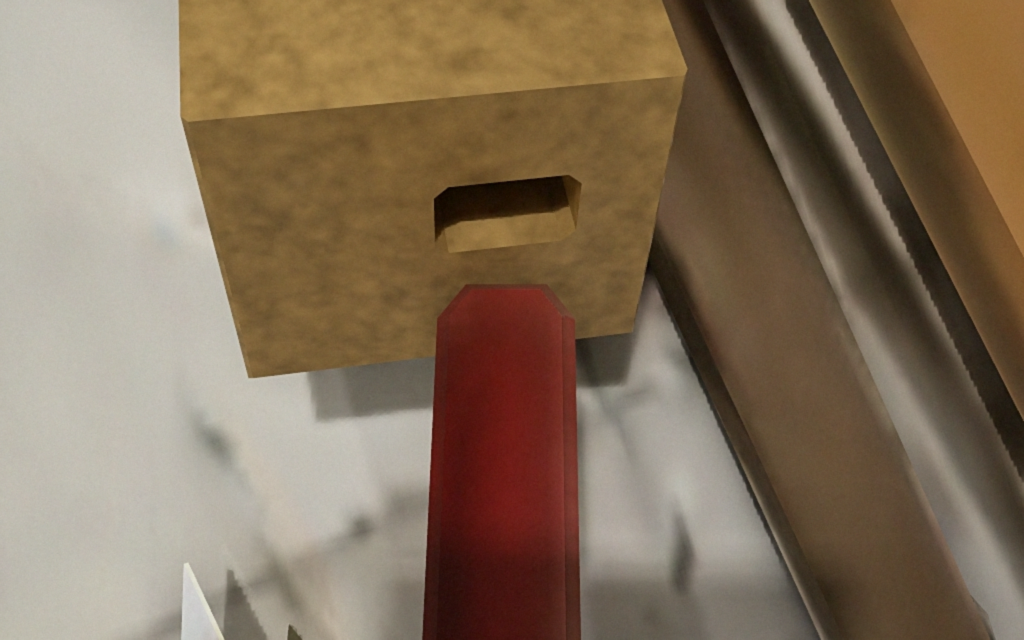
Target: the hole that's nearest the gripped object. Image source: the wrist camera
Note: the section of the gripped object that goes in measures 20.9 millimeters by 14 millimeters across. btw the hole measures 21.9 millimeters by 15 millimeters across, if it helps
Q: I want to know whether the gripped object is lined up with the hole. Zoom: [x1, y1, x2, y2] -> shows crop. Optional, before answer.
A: [230, 10, 860, 640]
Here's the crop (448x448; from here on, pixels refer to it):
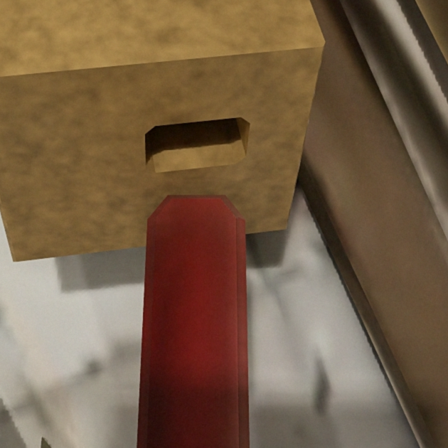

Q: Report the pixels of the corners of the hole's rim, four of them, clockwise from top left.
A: (144, 127), (251, 116), (245, 162), (145, 173)

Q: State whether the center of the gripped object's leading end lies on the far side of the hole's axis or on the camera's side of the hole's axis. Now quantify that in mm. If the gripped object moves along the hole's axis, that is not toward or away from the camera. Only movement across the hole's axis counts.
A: 14 mm to the far side

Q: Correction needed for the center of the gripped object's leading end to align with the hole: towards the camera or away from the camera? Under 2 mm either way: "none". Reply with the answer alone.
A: Towards

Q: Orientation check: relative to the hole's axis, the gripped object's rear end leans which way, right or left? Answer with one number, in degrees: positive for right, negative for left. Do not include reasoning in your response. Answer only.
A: -11

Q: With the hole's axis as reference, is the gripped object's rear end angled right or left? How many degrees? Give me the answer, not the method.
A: 11° left

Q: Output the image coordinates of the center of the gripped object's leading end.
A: (197, 206)

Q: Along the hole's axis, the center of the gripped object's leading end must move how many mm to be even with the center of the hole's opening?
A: 6 mm

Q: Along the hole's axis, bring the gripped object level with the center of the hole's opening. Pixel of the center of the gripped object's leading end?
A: (193, 186)

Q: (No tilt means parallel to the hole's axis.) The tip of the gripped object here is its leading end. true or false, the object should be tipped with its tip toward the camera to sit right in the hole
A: false

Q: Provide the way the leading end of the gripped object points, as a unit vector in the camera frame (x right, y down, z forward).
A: [0.02, -0.87, 0.50]

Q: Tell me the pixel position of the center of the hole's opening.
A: (197, 145)

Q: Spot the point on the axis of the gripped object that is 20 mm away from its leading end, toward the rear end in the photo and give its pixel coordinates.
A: (195, 289)

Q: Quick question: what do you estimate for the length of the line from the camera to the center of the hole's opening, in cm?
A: 17.9 cm

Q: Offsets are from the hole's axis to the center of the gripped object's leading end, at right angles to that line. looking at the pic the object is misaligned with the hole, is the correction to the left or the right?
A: to the right

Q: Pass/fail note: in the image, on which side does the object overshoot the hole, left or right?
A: Left

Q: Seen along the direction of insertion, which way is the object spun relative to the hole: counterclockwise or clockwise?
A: It's spun counterclockwise.

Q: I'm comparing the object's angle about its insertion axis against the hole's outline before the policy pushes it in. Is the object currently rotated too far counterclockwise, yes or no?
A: Yes.
